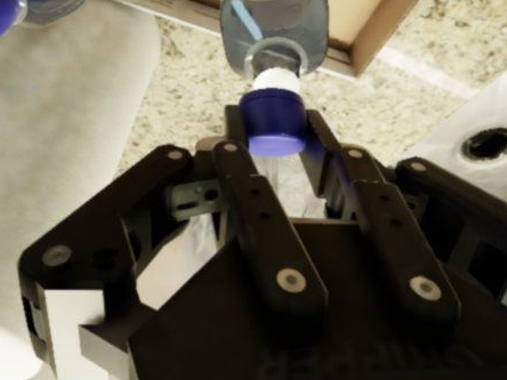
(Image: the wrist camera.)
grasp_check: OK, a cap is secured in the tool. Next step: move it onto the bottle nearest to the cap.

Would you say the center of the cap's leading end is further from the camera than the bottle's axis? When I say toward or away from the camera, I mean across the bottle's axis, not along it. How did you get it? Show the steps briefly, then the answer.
Leading end at [270, 102], bottle at [276, 86]
Gap along the axis ≈ 16.0 mm
Pushed straight on, it lands at [270, 80]
Its miss has a component of 6.5 px nearer to the camera
Scale that way ≈ 1.62 px/mm
Offset = 6.5 / 1.62 = 4.0 mm
Answer: no
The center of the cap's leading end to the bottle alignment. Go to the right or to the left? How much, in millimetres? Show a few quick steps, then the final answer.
Leading end at [270, 102], bottle at [276, 86]
Gap along the axis ≈ 16.0 mm
Pushed straight on, it lands at [270, 80]
Its miss has a component of 6.1 px to the left
Scale that way ≈ 2.08 px/mm
Offset = 6.1 / 2.08 = 2.9 mm
Answer: 2.9 mm right
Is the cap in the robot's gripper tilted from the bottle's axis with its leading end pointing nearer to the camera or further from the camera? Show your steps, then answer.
If it were straight, the cap would be seen about 41° from end-on
It's seen about 64° from end-on
Its rear end leans 64 - 41 = 23° further from the camera, so its leading end points nearer to the camera
Answer: nearer
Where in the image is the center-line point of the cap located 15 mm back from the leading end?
[271, 133]
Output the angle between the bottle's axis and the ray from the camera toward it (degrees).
38
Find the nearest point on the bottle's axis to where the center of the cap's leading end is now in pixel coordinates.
[277, 108]
